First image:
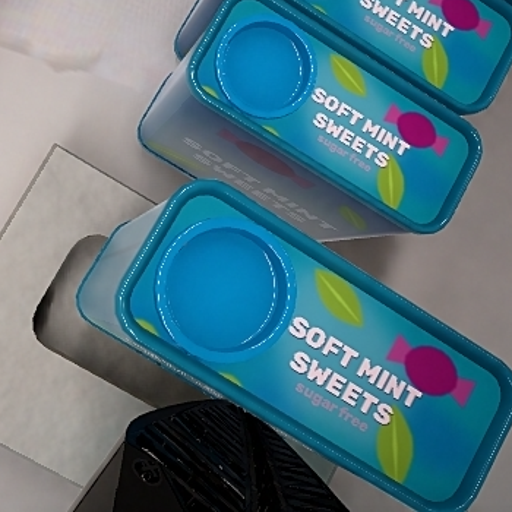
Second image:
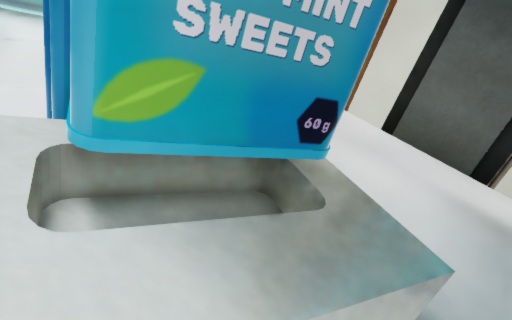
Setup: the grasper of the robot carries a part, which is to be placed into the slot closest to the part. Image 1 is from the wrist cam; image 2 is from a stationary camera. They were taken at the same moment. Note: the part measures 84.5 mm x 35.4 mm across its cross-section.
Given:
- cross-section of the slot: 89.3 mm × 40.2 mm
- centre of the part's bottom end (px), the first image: (210, 329)
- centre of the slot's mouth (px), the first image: (173, 346)
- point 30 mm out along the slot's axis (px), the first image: (192, 355)
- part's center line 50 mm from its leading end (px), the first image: (256, 338)
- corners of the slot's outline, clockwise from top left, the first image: (85, 223), (316, 358), (259, 466), (20, 334)
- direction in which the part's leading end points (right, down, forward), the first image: [-0.21, 0.09, 0.97]
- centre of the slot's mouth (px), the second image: (199, 177)
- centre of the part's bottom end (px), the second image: (213, 131)
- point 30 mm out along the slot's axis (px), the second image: (221, 91)
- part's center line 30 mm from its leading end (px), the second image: (233, 40)
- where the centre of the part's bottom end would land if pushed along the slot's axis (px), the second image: (205, 162)
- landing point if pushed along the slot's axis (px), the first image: (202, 327)

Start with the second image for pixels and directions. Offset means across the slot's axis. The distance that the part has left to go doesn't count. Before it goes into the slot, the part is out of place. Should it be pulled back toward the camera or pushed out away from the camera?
Pulled back

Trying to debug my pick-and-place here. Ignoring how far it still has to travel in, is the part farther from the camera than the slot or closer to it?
Farther

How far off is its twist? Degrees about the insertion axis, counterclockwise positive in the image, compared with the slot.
-2

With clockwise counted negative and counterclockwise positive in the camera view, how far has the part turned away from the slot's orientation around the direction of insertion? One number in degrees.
-2°

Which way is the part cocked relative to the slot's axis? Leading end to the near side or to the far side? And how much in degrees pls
near side, 1°

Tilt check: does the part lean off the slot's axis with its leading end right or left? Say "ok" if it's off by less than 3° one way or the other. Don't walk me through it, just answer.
ok
